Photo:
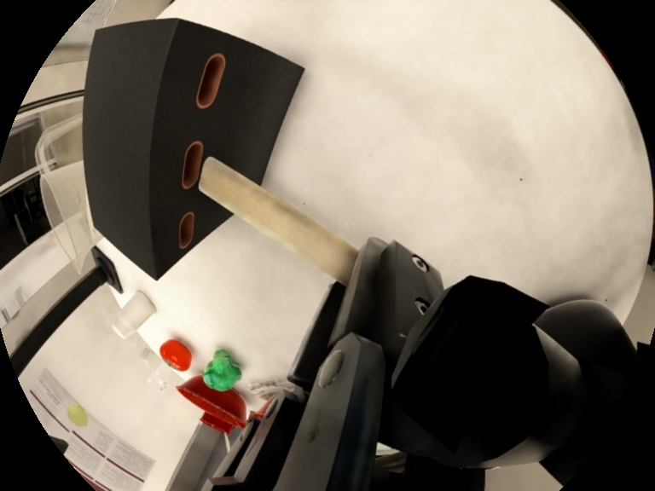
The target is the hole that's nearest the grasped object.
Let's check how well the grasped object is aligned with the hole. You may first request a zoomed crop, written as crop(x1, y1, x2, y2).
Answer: crop(150, 70, 370, 290)
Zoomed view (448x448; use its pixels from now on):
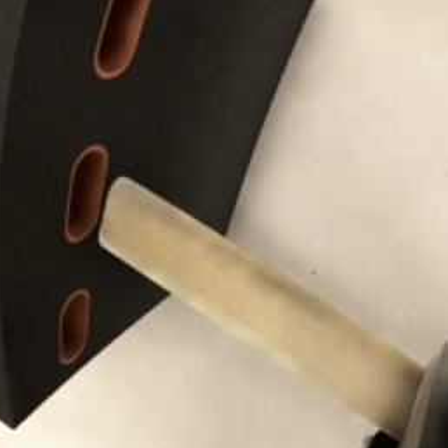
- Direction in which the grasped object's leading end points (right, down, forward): [-0.84, -0.54, -0.05]

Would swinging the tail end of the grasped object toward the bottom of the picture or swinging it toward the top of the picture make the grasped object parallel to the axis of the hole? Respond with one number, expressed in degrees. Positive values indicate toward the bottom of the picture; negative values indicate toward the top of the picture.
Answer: -6

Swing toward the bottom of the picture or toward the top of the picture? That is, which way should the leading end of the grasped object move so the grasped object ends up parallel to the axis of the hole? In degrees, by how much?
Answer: 6° down
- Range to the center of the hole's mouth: 8.1 cm
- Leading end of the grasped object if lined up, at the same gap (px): [100, 201]
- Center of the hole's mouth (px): [86, 194]

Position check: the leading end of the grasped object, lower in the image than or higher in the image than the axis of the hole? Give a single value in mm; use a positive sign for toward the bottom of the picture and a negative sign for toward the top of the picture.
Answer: 0
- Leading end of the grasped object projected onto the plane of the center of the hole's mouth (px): [95, 202]

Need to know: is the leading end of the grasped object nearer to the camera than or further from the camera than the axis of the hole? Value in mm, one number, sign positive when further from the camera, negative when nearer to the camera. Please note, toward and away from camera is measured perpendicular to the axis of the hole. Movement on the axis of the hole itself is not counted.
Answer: 4

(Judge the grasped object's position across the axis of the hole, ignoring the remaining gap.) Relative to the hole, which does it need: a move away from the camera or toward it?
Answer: toward
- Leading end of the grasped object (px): [110, 209]
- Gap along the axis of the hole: 3 mm
